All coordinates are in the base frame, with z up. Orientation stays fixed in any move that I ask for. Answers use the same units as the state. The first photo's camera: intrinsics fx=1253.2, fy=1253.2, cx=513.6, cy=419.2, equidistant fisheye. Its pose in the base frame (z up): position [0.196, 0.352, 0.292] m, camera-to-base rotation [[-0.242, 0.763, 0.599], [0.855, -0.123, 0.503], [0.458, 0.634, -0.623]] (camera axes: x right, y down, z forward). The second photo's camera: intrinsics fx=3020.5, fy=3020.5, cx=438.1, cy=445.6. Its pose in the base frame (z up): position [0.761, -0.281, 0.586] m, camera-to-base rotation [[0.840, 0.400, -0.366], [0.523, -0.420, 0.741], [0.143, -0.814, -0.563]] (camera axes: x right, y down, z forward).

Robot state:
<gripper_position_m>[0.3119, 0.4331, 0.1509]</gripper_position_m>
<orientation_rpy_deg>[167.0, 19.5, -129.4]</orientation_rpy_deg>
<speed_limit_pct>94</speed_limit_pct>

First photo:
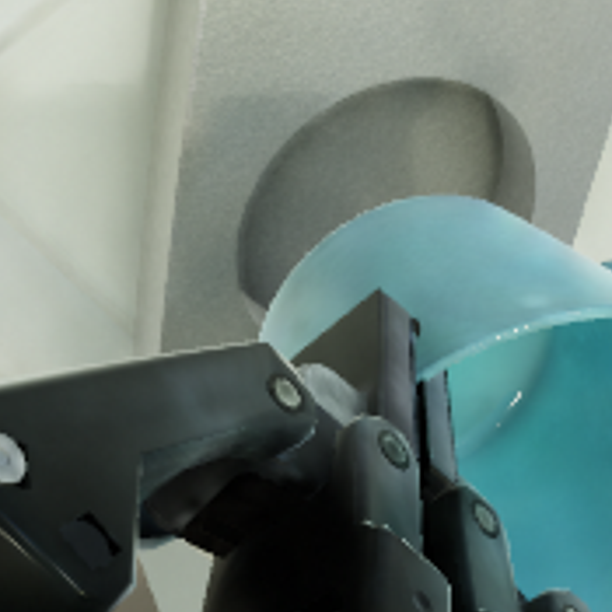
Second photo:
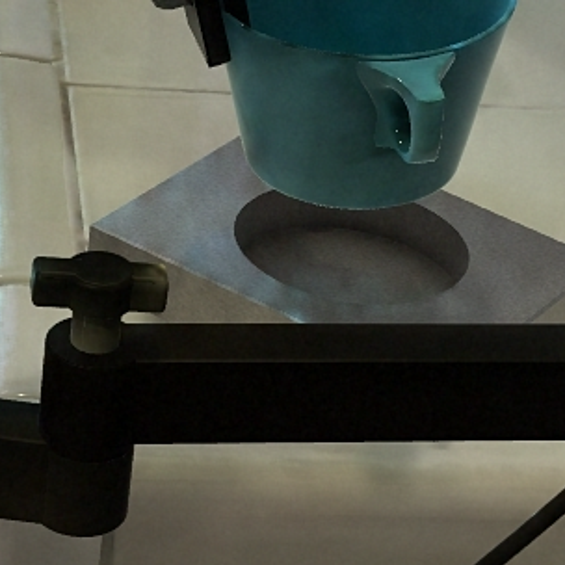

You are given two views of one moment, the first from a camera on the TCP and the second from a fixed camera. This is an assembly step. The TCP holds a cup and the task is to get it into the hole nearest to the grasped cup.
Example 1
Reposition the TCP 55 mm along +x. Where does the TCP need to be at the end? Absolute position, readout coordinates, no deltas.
[0.3669, 0.4331, 0.1509]
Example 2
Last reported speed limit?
94%
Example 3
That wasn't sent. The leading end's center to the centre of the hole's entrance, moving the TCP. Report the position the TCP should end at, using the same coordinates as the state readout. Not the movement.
[0.3098, 0.4454, 0.1135]
